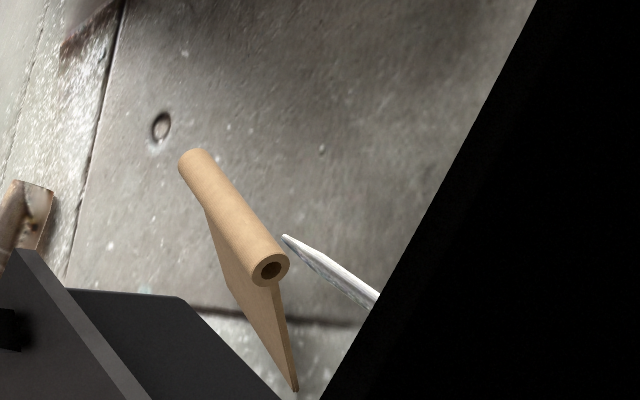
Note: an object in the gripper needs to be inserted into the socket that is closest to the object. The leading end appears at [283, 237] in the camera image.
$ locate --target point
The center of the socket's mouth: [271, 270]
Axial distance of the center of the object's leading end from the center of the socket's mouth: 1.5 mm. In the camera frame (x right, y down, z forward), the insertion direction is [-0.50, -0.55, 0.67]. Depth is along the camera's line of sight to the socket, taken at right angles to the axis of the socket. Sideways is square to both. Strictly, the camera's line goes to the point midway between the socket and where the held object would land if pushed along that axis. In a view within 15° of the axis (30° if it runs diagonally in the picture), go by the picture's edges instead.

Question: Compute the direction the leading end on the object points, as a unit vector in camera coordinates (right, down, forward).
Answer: [-0.69, -0.44, 0.58]
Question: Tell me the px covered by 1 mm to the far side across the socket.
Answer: 2.3
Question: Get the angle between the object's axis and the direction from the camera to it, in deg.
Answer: 53.7
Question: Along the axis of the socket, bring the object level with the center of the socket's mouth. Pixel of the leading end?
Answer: [280, 233]
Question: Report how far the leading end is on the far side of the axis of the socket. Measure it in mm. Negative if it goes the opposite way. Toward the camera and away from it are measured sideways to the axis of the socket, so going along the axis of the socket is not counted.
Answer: -10
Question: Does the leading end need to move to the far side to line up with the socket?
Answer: yes
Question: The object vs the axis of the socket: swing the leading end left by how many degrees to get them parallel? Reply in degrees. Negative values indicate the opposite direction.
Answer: -13.1
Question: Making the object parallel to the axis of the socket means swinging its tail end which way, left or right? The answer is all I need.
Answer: left
